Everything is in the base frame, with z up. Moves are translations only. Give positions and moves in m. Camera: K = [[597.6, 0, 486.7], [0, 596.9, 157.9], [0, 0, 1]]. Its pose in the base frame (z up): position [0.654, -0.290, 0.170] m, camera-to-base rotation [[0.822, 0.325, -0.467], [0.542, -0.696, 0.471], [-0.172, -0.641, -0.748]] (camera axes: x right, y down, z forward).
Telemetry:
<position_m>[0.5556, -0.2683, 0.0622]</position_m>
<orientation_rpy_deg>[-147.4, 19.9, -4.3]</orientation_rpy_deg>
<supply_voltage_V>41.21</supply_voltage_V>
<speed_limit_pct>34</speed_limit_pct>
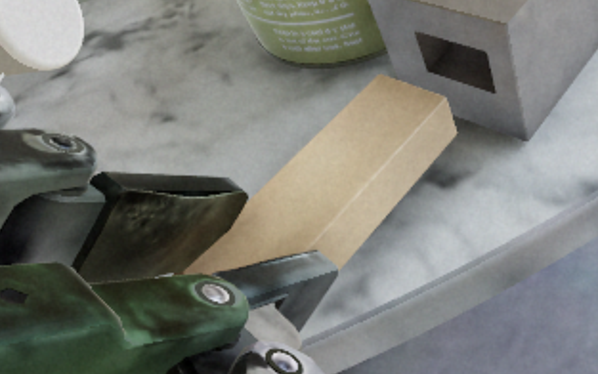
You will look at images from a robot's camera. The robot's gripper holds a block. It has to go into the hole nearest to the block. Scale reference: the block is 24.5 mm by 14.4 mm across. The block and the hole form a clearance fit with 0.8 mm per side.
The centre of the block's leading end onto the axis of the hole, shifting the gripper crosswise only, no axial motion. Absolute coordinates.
[0.5566, -0.2683, 0.0637]

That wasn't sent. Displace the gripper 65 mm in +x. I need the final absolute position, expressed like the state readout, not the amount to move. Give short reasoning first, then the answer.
Now at [0.5556, -0.2683, 0.0622]
Move by [0.0650, 0.0000, 0.0000]
x: 0.5556 + 0.0650 = 0.6206
y: -0.2683 + 0.0000 = -0.2683
z: 0.0622 + 0.0000 = 0.0622
Answer: [0.6206, -0.2683, 0.0622]
